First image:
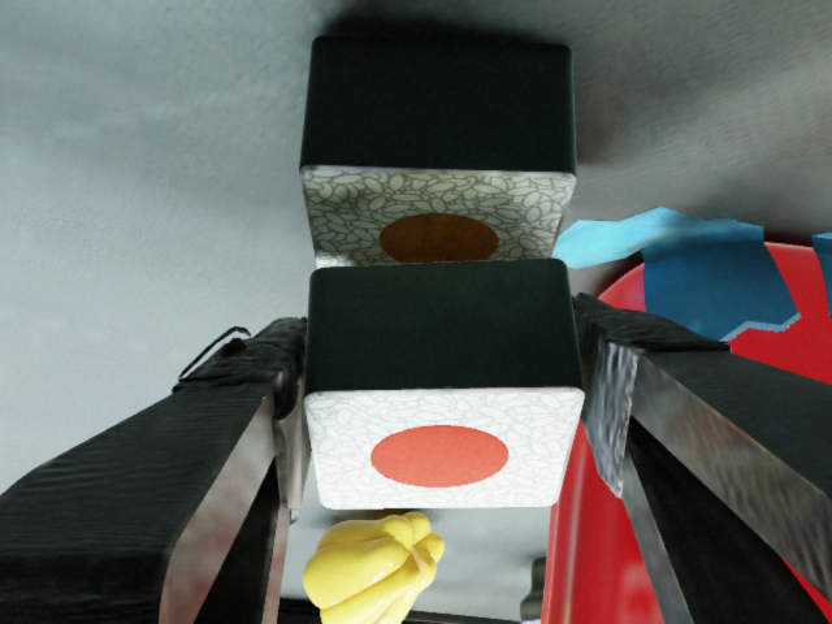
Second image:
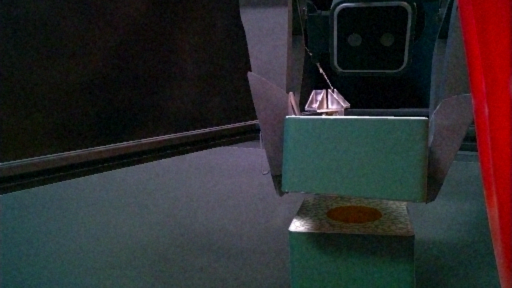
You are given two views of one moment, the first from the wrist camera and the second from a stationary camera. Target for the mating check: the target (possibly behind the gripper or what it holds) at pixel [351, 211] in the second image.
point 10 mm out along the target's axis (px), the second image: (350, 182)

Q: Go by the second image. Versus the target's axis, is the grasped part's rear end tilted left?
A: no

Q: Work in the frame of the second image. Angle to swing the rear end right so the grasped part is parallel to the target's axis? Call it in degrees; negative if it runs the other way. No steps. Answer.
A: -5
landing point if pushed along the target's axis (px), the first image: (436, 276)
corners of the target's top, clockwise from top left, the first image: (295, 164), (580, 175), (542, 296), (318, 288)

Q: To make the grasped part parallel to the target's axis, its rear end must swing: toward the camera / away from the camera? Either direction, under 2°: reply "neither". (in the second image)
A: toward

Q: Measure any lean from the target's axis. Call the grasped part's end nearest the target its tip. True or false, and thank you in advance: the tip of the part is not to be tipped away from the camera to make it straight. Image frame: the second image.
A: False
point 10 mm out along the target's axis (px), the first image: (431, 300)

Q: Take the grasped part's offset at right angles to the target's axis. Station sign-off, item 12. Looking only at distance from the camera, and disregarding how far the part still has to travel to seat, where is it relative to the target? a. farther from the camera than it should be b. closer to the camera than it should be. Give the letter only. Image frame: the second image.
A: b

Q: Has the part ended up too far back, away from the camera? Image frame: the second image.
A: No
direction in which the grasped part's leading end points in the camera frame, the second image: [-0.06, 1.00, -0.02]
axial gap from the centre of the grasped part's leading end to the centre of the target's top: 10 mm
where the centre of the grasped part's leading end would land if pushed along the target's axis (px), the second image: (352, 224)

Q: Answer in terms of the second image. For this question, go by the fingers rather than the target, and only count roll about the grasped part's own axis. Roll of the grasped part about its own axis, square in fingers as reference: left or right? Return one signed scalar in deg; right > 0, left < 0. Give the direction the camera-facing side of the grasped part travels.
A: 0
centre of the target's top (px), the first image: (433, 238)
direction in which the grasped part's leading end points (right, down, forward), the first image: [-0.04, -0.82, 0.57]

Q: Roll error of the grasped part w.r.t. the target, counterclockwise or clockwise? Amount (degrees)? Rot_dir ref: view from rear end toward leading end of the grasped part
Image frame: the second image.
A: counterclockwise, 1°

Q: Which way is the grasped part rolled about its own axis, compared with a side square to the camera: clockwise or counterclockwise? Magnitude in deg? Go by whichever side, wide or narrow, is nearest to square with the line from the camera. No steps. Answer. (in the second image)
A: clockwise, 1°
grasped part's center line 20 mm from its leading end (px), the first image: (441, 449)
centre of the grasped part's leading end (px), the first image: (434, 333)
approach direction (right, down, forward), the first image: [0.04, -0.91, 0.41]
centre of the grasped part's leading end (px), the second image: (351, 192)
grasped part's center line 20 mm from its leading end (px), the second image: (355, 126)

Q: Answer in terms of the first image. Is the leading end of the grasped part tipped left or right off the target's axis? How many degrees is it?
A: left, 4°

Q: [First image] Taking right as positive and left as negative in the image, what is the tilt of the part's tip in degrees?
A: -4°

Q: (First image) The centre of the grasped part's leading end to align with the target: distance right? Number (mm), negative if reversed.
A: -1

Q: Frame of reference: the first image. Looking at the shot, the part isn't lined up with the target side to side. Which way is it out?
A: Right
